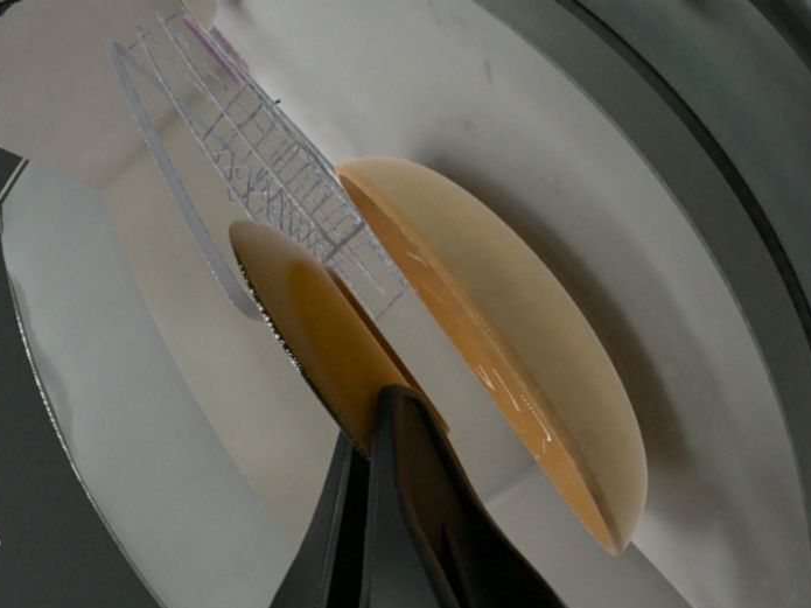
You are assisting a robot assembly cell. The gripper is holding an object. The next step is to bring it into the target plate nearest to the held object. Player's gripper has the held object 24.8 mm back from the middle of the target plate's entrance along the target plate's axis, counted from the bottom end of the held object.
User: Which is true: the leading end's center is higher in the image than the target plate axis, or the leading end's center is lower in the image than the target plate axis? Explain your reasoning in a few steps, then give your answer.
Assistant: Leading end at x=390, y=347, target plate at x=474, y=362
Gap along the axis ≈ 24.8 mm
Pushed straight in, it lands at x=439, y=310
Its miss has a component of 62.2 px toward the top of the picture
Scale that way ≈ 2.4 px/mm
Offset = 62.2 / 2.4 = 25.9 mm
So: higher
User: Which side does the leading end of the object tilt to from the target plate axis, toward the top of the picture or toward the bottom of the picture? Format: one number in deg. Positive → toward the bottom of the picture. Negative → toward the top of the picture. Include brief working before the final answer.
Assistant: Leading end at x=390, y=347
20 mm back along its center line: x=350, y=376
If it were straight, that would be at x=350, y=375
The difference has a component of 0.4 px toward the bottom of the picture
At about 2.45 px/mm, that's 0.4 / 2.45 = 0.2 mm
Its back end leans asin(0.2 / 20) = 1° that way, so its leading end points toward the top of the picture
So: -1
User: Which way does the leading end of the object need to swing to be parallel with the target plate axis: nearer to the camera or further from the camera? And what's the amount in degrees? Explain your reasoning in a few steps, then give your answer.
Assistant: Leading end at x=390, y=347
20 mm back along its center line: x=350, y=376
If it were straight, that would be at x=350, y=375
The difference has a component of 1.3 px nearer to the camera
At about 0.59 px/mm, that's 1.3 / 0.59 = 2.2 mm
Its back end leans asin(2.2 / 20) = 6° that way, so its leading end points further from the camera
So: nearer, 6°
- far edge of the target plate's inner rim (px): x=463, y=357
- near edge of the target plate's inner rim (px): x=516, y=377
